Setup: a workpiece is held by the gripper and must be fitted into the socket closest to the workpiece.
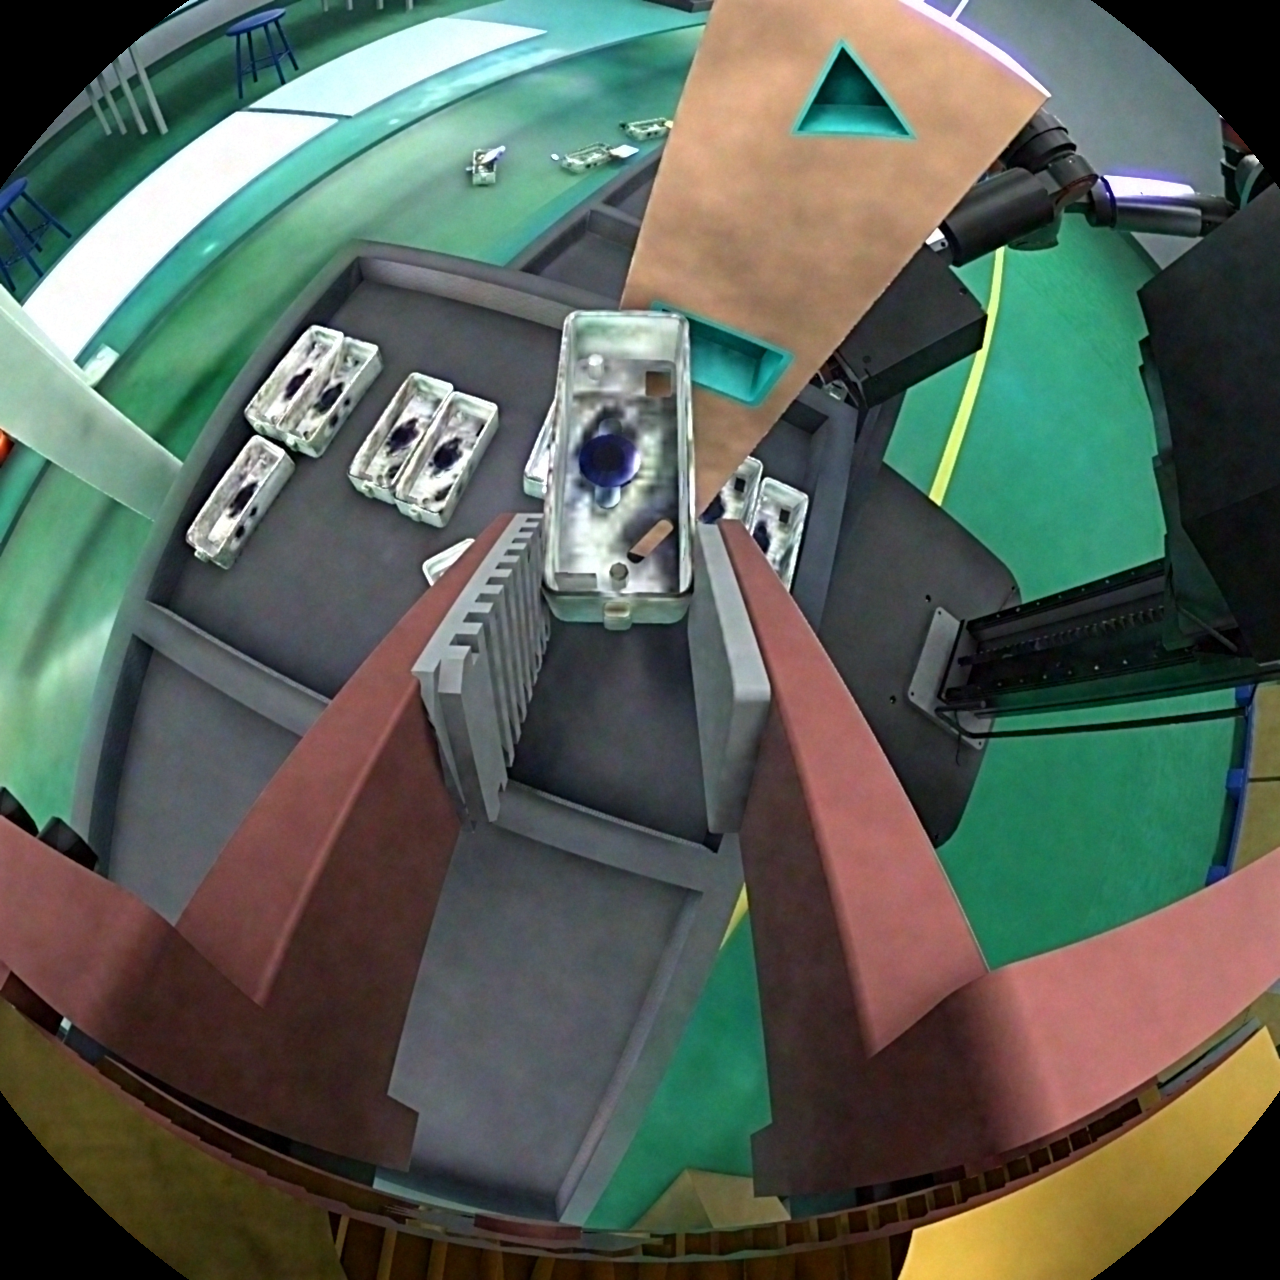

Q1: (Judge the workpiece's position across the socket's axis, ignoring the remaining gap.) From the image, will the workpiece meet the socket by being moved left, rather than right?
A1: No

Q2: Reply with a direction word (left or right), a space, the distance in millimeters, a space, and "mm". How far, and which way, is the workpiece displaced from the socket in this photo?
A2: left 17.7 mm

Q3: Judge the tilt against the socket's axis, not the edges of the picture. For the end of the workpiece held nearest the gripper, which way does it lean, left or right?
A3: right

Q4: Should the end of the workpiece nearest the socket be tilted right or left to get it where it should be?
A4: right

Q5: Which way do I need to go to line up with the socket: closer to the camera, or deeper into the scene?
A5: Deeper into the scene.

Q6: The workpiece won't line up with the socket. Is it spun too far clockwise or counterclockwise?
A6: It's spun 10° too far counterclockwise.

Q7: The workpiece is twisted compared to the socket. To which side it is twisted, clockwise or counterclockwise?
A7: Counterclockwise
